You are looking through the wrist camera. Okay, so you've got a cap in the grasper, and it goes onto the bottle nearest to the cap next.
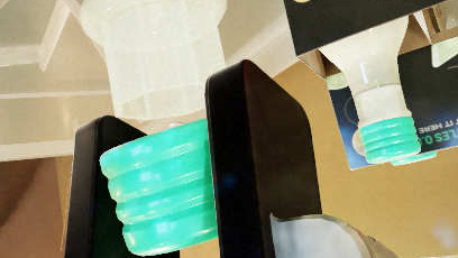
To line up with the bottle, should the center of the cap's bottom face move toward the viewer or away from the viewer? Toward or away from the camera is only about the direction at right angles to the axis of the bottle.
Toward

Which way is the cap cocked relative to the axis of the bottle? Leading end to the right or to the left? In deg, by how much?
7° left

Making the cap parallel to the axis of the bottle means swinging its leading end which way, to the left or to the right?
Right

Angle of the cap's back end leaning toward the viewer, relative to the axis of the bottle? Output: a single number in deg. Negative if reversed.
-9

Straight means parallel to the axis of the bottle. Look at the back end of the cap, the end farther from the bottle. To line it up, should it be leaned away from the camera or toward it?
Toward it

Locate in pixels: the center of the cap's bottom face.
[172, 132]

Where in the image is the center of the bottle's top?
[171, 103]

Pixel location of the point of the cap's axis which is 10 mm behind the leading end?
[189, 188]

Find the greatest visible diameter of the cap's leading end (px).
153

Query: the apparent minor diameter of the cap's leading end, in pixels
9

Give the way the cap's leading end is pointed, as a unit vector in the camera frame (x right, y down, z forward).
[-0.31, -0.95, 0.02]

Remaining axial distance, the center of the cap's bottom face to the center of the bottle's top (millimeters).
4 mm

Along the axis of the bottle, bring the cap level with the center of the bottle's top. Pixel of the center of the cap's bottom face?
[167, 107]
